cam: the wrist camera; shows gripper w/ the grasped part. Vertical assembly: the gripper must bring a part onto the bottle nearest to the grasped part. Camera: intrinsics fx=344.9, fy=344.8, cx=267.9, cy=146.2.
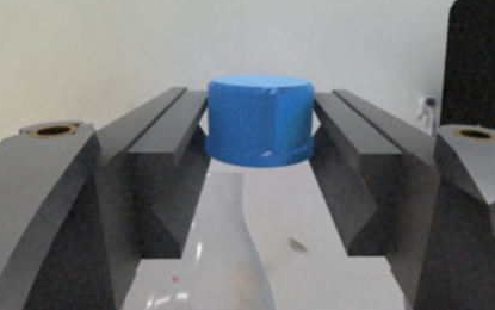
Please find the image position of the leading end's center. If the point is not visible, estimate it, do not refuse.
[259, 148]
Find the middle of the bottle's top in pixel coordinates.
[203, 170]
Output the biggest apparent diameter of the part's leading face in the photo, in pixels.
107 px
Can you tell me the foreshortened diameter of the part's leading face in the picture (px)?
34 px
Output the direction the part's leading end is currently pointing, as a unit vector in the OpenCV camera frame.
[-0.03, 0.95, 0.31]
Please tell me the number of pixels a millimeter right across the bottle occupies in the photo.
3.1
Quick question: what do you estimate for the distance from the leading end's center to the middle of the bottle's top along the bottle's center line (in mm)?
9 mm
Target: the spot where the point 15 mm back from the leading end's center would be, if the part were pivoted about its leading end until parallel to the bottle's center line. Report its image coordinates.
[263, 100]
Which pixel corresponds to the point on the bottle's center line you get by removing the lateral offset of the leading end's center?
[205, 144]
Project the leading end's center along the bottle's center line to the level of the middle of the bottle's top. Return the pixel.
[257, 176]
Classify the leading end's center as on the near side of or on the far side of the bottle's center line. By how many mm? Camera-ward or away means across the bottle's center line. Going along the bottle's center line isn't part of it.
Can't tell exactly from this view: somewhere between 16 mm to the near side and 0 mm. I'd look again from closer, or from another side.
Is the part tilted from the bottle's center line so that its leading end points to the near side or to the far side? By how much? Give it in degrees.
far side, 19°
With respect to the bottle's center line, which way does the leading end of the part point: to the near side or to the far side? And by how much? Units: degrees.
far side, 19°
